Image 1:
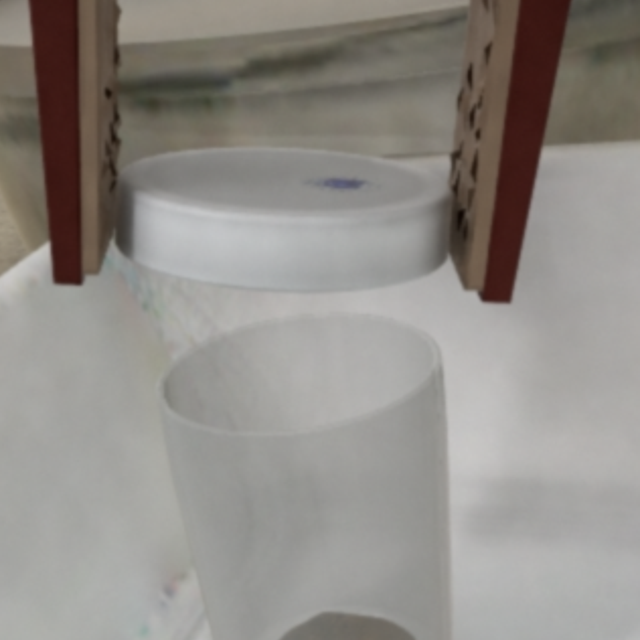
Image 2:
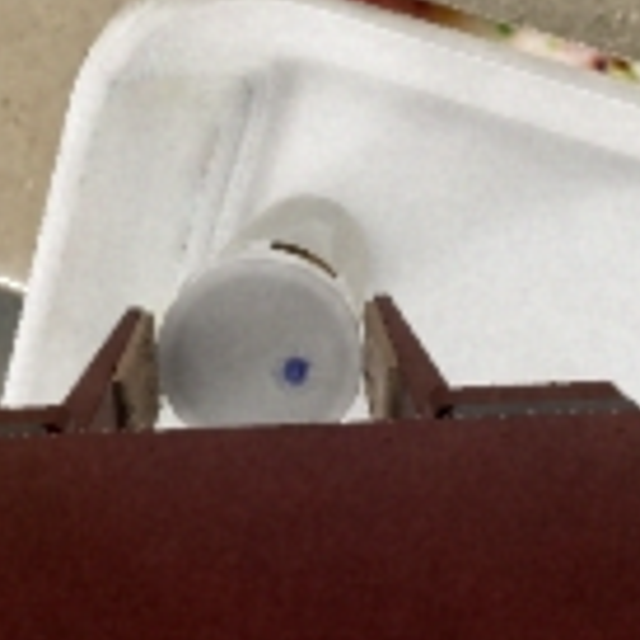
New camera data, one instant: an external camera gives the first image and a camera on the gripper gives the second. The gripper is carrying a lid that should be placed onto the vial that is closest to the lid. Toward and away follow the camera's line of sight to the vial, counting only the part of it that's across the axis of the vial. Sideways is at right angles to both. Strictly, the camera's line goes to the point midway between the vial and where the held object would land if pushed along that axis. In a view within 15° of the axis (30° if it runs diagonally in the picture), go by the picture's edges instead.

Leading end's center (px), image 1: (280, 246)
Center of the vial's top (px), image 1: (296, 367)
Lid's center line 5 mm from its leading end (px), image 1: (282, 208)
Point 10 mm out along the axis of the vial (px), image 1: (287, 299)
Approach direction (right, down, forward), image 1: [0.15, 0.88, 0.46]
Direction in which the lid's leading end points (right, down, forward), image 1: [-0.03, 0.91, 0.41]
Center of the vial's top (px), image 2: (273, 319)
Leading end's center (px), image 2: (259, 347)
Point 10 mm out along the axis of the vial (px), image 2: (265, 335)
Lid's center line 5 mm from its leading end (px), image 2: (259, 355)
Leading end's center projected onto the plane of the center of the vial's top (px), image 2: (274, 319)
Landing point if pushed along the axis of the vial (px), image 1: (297, 366)
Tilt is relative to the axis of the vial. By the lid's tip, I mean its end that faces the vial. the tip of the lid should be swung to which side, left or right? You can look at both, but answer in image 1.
right
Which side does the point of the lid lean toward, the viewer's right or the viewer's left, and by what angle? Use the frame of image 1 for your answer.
The viewer's left, 11°
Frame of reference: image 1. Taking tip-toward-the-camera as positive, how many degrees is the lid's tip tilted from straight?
4 degrees
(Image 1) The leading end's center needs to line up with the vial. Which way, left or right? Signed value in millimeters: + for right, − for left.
-0.1
